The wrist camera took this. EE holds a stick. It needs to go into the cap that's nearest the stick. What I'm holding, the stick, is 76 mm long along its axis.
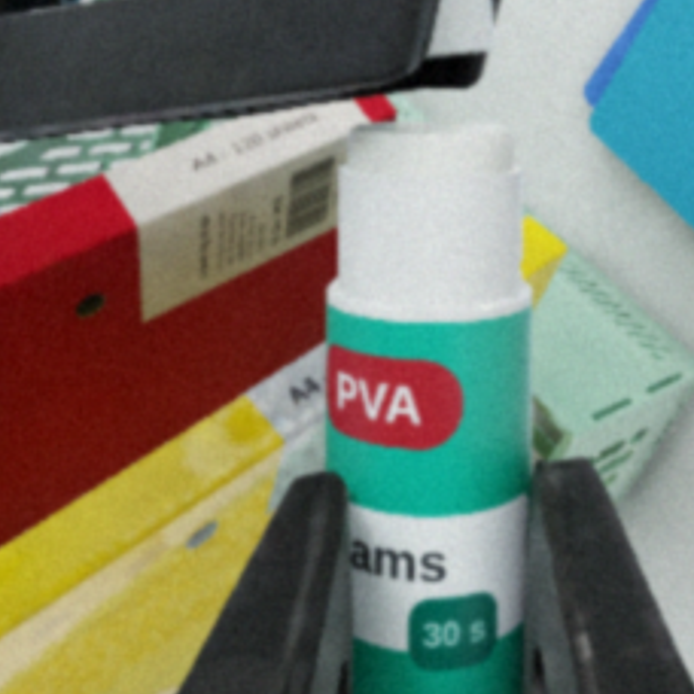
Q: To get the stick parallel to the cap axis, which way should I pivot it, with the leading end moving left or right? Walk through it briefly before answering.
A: Leading end at [430, 125]
50 mm back along its center line: [427, 652]
If it were straight, that would be at [486, 651]
The difference has a component of 59.5 px left
At about 10.57 px/mm, that's 59.5 / 10.57 = 5.6 mm
Its tail end leans asin(5.6 / 50) = 6° that way, so its leading end points right
Answer: Left
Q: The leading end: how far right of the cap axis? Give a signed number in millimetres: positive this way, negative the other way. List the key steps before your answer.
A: Leading end at [430, 125], cap at [393, 60]
Gap along the axis ≈ 6.5 mm
Pushed straight in, it lands at [423, 57]
Its miss has a component of 30.0 px right
Scale that way ≈ 10.5 px/mm
Offset = 30.0 / 10.5 = 2.9 mm
Answer: 2.9
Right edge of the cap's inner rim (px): [486, 50]
